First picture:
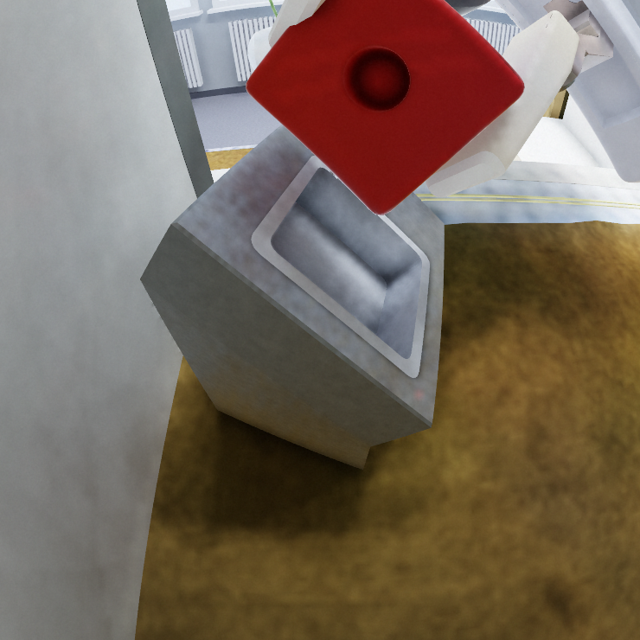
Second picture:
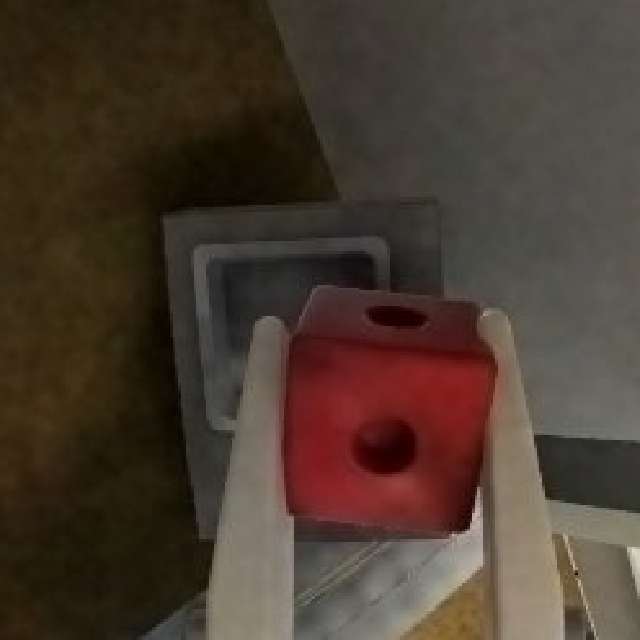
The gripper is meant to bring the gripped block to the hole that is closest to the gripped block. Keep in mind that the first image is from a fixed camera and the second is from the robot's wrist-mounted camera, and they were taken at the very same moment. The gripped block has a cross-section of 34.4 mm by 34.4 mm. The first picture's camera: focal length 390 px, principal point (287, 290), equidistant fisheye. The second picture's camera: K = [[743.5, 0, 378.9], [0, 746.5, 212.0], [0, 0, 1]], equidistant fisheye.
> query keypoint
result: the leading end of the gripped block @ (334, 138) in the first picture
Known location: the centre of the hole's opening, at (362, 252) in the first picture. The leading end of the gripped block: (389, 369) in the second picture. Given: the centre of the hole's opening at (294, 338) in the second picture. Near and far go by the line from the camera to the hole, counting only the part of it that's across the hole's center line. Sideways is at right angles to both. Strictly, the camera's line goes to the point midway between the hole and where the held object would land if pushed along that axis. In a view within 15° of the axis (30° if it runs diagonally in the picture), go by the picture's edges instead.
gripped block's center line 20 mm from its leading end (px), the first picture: (400, 70)
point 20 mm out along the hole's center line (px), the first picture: (427, 201)
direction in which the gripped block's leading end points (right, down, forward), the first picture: [-0.59, 0.53, 0.61]
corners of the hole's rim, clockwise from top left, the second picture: (205, 258), (374, 250), (383, 416), (220, 418)
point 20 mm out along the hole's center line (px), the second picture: (279, 362)
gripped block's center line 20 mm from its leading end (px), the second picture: (386, 409)
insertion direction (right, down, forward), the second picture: [0.04, -0.08, 1.00]
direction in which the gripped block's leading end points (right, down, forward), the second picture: [0.04, -0.17, 0.98]
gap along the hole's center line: 15 mm
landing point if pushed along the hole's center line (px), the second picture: (391, 351)
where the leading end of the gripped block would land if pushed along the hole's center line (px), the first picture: (294, 182)

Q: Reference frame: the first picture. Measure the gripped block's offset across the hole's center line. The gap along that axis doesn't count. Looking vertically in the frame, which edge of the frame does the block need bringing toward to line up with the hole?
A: The bottom edge

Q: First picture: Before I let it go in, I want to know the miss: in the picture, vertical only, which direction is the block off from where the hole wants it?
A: Up

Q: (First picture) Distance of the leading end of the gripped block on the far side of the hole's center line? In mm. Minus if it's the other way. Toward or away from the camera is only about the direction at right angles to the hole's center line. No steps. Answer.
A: -1

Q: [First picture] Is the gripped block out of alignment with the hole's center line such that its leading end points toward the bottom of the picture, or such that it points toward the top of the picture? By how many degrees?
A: down, 1°

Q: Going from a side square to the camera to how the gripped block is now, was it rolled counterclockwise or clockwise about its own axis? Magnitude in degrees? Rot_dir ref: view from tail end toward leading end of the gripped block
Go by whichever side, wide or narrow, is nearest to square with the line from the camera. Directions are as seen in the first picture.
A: clockwise, 6°

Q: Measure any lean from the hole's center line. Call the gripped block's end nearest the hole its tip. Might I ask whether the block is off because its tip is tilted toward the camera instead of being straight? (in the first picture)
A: Yes

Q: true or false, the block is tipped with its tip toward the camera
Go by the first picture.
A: true

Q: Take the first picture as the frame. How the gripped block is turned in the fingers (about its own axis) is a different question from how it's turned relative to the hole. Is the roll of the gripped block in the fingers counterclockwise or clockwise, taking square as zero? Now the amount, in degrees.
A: clockwise, 9°

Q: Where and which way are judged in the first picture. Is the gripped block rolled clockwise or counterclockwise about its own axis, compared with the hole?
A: clockwise

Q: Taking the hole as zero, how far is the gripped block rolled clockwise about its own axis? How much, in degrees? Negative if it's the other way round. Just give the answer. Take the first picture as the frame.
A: 9
